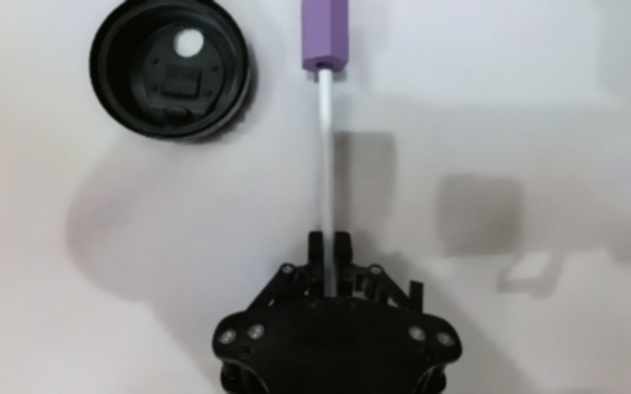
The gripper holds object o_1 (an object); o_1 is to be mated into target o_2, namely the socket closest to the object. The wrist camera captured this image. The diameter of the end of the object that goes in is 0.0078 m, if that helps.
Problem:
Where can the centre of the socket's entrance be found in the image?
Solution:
[324, 65]

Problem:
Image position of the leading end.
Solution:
[325, 72]

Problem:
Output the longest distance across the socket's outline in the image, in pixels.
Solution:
18 px

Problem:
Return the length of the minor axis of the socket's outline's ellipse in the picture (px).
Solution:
7 px

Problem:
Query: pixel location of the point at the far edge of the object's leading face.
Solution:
[325, 74]

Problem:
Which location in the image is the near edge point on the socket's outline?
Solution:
[324, 61]

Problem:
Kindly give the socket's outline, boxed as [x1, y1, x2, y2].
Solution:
[315, 61, 333, 69]

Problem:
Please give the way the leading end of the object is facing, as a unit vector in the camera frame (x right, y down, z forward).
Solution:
[-0.01, -1.00, -0.04]

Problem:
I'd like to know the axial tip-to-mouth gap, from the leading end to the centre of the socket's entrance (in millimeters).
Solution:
4.3 mm

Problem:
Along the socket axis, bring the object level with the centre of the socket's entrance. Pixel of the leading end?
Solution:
[325, 64]

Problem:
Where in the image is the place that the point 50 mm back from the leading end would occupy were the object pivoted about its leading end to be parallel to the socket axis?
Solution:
[326, 161]

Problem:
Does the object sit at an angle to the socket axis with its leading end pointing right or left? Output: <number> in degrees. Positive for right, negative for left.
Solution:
0

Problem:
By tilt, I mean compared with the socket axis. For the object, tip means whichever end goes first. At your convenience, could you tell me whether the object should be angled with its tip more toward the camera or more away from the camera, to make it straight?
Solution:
Away

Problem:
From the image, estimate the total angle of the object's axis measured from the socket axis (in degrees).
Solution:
2°
